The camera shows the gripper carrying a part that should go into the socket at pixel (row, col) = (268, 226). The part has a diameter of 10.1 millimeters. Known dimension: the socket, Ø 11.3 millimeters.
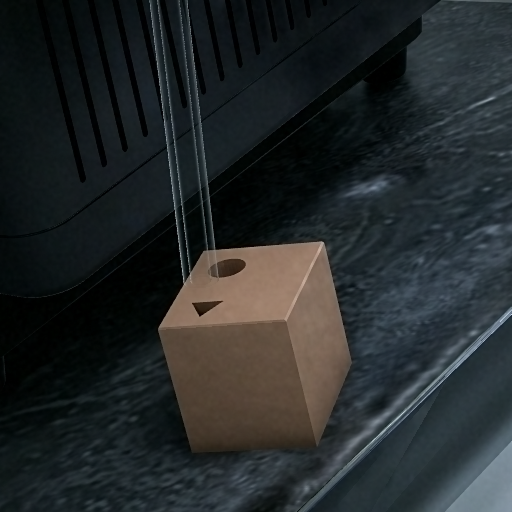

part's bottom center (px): [201, 281]
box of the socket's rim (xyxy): [207, 258, 245, 277]
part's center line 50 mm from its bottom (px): [181, 116]
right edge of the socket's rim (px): [245, 263]
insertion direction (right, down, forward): [0.22, 0.88, 0.43]
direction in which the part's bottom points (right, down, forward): [0.10, 0.92, 0.39]
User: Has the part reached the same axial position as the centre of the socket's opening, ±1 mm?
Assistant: yes
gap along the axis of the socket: 1 mm
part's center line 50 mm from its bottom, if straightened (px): [159, 123]
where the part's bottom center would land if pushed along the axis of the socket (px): [201, 283]
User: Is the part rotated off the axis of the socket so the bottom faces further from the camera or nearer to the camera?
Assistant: nearer
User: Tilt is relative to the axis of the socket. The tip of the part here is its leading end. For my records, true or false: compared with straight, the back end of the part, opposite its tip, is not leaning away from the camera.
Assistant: False
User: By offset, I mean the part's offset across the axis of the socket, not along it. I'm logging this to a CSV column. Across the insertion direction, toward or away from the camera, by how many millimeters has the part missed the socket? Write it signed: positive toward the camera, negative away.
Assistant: 6
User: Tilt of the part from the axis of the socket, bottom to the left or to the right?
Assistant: left
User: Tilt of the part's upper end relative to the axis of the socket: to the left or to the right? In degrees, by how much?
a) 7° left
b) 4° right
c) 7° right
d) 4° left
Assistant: c
